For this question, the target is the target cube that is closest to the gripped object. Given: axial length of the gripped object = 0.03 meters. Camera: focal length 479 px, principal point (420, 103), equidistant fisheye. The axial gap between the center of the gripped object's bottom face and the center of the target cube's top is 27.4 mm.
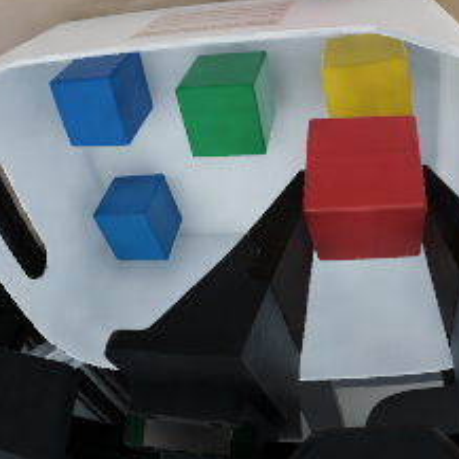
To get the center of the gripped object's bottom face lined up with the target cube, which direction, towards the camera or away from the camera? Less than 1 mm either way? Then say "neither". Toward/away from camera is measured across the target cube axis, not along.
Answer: neither
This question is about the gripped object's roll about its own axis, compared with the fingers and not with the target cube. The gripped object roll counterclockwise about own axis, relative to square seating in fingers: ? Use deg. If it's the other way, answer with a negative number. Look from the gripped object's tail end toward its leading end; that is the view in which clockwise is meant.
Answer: -1
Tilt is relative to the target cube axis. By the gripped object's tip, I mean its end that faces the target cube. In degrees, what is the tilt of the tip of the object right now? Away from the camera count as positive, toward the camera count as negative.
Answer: -18°
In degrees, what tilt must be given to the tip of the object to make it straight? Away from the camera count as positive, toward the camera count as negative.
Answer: +18°
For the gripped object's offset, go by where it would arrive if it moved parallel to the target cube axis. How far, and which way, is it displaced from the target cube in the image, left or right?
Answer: 2 mm left
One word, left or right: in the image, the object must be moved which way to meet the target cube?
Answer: right
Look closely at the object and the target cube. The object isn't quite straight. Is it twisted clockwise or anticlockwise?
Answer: clockwise
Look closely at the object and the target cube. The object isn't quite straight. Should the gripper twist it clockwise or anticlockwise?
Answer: anticlockwise
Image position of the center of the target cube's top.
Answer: (369, 102)
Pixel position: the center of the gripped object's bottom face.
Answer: (363, 148)
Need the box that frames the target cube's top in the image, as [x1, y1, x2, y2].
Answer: [318, 58, 415, 143]
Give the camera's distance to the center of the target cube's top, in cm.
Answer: 16.8 cm
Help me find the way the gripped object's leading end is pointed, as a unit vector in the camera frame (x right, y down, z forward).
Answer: [-0.10, -0.73, 0.67]
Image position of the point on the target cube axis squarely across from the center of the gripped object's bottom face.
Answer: (371, 147)
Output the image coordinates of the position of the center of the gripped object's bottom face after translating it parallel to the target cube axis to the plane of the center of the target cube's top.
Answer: (362, 102)
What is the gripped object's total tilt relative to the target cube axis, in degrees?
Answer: 18 degrees
